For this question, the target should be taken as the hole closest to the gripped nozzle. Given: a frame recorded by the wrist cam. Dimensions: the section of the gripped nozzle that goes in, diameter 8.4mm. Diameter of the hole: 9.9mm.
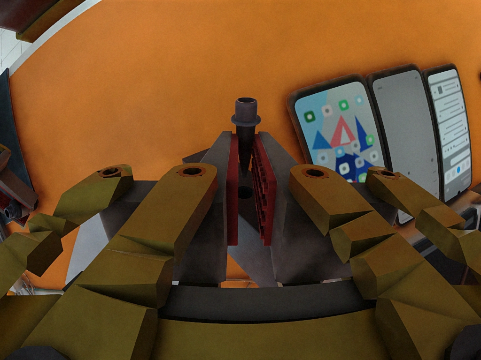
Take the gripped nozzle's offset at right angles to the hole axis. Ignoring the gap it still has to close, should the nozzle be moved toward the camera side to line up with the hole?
Yes

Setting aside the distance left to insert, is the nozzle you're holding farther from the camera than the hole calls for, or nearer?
Farther
